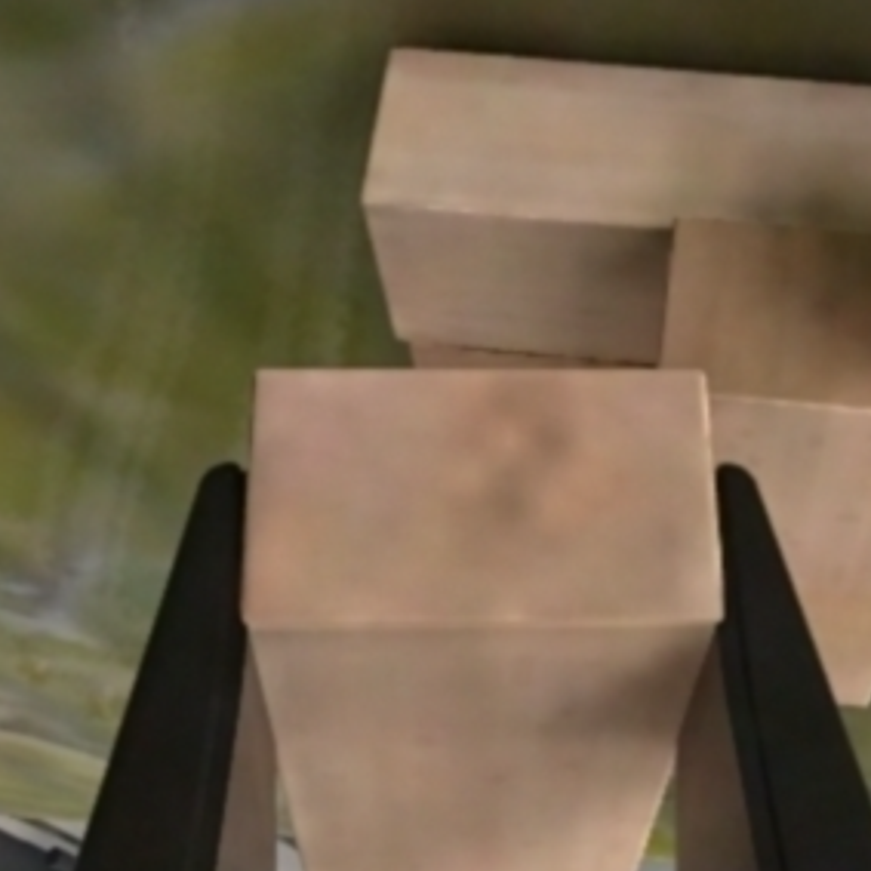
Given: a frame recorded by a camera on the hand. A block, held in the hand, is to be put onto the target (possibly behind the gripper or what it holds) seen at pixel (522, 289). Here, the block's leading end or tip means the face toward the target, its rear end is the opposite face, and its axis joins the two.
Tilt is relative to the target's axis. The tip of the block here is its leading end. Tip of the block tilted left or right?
Left

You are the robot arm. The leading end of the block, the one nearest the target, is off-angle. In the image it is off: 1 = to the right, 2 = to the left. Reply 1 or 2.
2

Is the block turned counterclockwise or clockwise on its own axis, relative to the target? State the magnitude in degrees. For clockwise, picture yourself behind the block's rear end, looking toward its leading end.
clockwise, 4°

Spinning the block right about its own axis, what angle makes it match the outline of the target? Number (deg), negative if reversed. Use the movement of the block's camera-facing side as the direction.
-4

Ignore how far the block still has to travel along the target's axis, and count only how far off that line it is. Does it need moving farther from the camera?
Yes.

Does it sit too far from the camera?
No.

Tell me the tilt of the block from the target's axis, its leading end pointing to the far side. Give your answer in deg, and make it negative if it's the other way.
+5

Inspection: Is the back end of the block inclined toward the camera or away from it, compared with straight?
The back end is inclined 5° toward the camera.

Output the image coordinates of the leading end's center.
[470, 629]

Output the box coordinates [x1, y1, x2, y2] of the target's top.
[355, 197, 678, 369]

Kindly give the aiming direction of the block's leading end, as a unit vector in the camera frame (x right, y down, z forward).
[-0.03, -0.88, 0.48]

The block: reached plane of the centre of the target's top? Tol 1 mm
no

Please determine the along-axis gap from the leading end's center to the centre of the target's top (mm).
32.8 mm

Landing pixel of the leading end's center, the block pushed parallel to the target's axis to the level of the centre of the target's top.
[530, 230]

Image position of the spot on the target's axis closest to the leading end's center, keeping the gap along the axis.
[466, 668]

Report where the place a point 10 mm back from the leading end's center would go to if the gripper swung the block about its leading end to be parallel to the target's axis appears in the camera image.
[450, 768]
